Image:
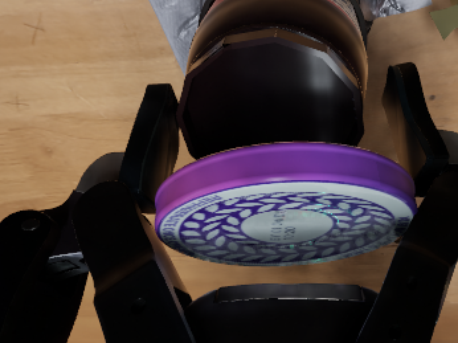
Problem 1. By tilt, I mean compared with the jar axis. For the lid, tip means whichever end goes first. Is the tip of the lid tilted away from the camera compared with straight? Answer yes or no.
no

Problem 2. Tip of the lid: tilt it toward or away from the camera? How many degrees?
Away, 24.1°

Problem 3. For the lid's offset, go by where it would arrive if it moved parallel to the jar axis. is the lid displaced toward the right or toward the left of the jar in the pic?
toward the right

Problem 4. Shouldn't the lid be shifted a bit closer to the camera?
Yes

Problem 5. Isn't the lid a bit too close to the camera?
No

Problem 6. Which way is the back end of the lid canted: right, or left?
It's canted right.
